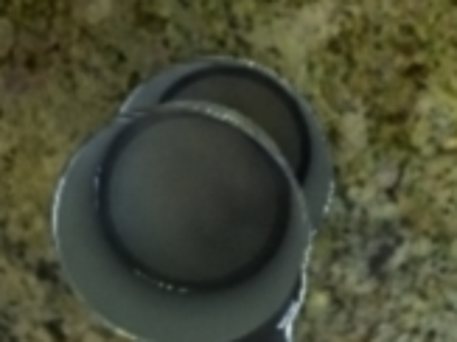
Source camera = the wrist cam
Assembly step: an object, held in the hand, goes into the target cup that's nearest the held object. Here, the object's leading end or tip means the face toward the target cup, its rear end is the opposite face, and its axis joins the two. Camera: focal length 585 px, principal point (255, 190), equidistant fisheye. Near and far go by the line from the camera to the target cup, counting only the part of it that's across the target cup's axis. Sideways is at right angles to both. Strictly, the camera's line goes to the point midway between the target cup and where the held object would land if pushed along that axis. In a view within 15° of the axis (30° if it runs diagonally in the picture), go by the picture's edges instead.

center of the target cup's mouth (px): (215, 175)
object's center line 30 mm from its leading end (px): (178, 232)

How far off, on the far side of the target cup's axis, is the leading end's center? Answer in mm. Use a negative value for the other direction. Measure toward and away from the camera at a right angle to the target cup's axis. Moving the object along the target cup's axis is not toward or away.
4.3

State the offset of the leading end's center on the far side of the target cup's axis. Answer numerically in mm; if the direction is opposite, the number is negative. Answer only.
4.3
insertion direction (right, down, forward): [0.04, -0.27, 0.96]
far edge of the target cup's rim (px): (172, 269)
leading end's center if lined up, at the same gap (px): (207, 194)
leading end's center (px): (191, 201)
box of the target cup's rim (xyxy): [105, 60, 328, 279]
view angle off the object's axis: 18°

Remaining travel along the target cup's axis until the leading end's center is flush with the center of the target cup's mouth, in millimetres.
Unclear at this size: probably 11 to 33 mm. A closer look would settle it.
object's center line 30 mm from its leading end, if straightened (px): (176, 232)
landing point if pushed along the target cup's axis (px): (201, 180)
